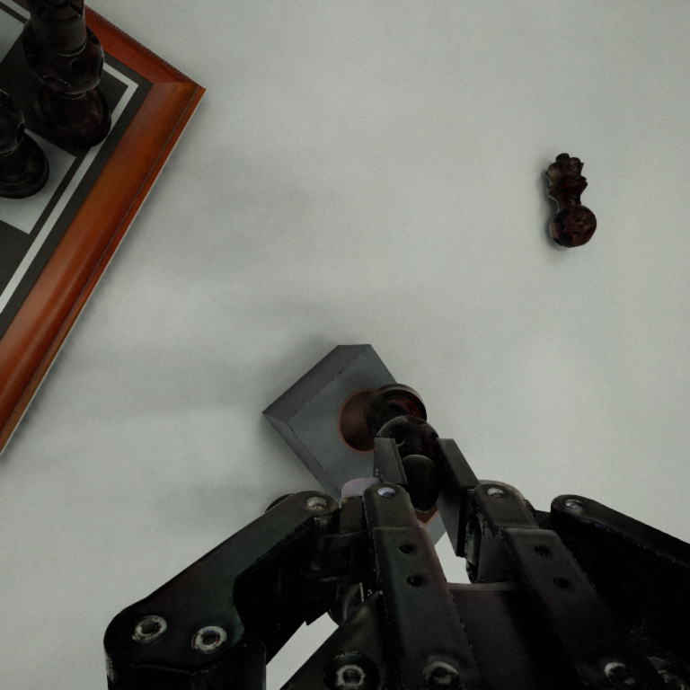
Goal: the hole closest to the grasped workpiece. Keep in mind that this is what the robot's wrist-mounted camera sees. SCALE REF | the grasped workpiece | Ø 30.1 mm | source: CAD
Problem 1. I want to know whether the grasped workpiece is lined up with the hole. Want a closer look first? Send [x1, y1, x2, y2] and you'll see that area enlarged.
[240, 180, 660, 600]
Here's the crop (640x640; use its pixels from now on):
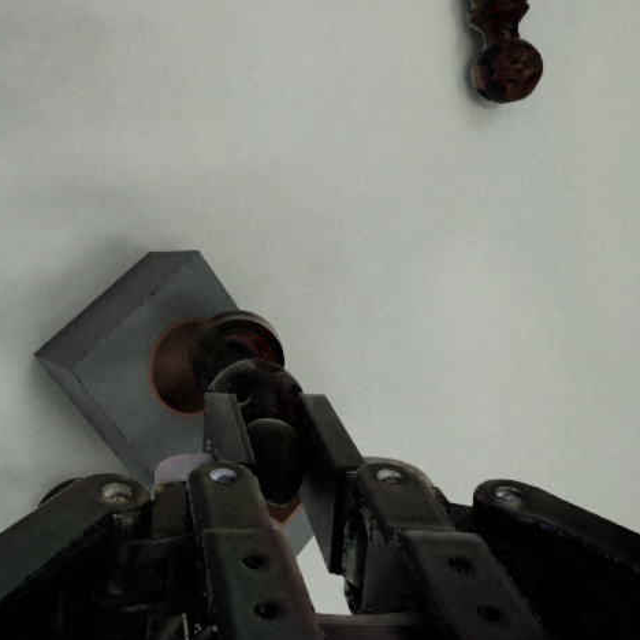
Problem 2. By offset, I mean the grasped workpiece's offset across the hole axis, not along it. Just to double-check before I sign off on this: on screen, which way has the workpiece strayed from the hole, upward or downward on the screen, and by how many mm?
Upward, 7.3 mm
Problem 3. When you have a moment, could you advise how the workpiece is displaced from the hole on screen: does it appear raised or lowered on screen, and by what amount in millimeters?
Raised, 7.3 mm
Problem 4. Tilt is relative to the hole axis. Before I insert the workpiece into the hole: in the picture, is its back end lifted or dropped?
Dropped
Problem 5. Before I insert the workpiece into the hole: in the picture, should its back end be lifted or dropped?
Lifted
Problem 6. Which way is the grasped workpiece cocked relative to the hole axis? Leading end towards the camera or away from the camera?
away
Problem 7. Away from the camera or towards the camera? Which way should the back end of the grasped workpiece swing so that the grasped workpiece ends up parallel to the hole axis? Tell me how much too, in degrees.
away, 21.9°
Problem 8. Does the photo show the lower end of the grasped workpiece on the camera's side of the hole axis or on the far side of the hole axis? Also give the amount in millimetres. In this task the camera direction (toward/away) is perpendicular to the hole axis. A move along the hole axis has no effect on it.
far side, 3.6 mm
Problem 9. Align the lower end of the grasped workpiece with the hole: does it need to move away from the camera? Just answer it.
no
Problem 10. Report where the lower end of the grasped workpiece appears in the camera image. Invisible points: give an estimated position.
[235, 354]
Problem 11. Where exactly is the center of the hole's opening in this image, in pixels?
[192, 367]
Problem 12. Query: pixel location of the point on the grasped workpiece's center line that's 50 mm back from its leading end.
[259, 417]
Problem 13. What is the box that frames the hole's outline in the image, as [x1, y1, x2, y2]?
[152, 321, 231, 413]
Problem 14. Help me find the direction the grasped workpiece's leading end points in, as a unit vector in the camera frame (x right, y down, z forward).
[-0.02, -0.17, 0.99]
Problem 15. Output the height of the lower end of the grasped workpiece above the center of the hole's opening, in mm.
18.2 mm
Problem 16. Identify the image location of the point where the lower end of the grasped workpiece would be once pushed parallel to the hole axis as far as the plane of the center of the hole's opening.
[206, 348]
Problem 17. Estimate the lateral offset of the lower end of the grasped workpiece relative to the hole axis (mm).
8.2 mm
